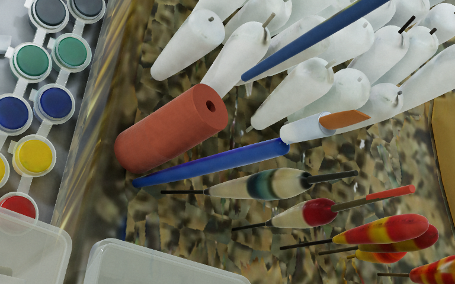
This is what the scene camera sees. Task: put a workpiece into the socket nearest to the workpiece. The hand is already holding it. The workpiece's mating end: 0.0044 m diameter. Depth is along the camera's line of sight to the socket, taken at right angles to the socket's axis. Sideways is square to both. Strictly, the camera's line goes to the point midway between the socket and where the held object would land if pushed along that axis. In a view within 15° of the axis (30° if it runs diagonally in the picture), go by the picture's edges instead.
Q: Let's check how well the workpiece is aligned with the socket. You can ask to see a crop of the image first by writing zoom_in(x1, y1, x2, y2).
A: zoom_in(180, 20, 290, 130)
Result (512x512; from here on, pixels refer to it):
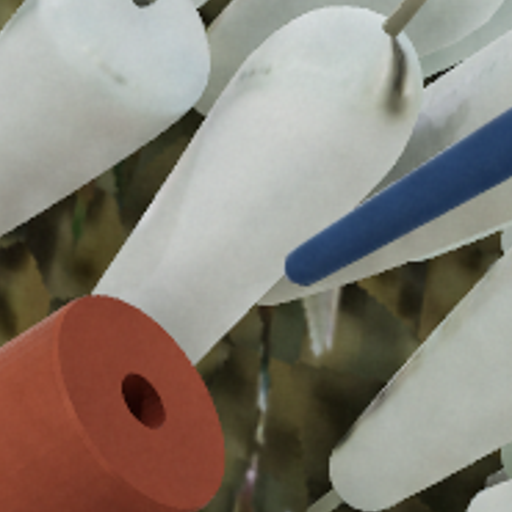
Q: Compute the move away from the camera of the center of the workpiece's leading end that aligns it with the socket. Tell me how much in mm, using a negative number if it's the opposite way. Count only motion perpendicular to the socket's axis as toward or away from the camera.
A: 0.3
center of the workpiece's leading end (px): [288, 275]
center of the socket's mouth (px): [143, 400]
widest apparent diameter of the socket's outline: 63 px
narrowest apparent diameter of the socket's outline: 33 px
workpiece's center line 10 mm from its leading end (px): [376, 221]
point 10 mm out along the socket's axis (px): [229, 347]
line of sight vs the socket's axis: 58.2 degrees
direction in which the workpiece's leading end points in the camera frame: [-0.70, 0.38, 0.61]
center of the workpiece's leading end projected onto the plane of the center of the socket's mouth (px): [126, 377]
